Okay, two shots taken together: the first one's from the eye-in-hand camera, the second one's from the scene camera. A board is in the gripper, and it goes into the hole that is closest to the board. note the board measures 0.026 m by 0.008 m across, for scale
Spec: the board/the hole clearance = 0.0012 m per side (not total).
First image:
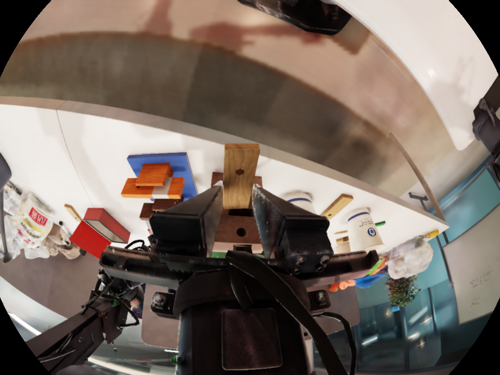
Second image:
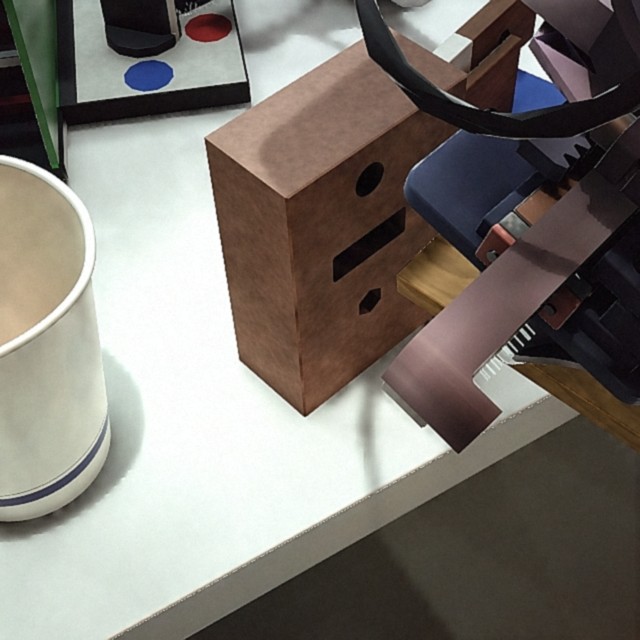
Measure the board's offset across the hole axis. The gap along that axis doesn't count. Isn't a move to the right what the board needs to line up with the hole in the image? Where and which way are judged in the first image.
Yes
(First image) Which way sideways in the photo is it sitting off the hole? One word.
left
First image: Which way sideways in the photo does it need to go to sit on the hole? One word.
right
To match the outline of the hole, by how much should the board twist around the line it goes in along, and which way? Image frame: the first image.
Clockwise, 5°.
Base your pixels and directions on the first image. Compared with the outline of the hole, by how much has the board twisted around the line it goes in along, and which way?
Anticlockwise, 5°.
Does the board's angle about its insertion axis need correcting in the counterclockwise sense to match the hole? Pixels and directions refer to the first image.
No.
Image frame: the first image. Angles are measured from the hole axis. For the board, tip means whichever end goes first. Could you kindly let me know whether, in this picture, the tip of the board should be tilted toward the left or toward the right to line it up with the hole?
The tip should be tilted toward the left.
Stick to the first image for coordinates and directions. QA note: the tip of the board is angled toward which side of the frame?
Right
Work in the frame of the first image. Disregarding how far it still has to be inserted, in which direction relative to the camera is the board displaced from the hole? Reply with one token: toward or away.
toward
